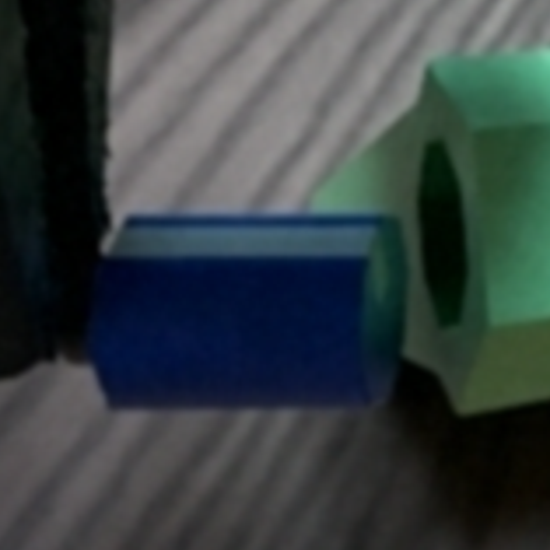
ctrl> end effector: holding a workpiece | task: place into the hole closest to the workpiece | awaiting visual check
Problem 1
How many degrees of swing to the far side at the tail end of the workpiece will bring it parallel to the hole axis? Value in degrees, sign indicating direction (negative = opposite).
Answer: -25

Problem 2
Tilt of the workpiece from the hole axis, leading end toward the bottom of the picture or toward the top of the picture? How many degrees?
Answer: Down, 8°

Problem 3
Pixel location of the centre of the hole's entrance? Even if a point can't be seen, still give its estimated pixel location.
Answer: [441, 233]

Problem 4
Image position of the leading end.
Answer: [386, 307]

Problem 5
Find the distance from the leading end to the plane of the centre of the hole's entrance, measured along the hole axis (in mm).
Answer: 5.4 mm

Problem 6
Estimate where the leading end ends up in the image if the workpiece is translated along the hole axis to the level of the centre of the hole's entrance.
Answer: [445, 298]
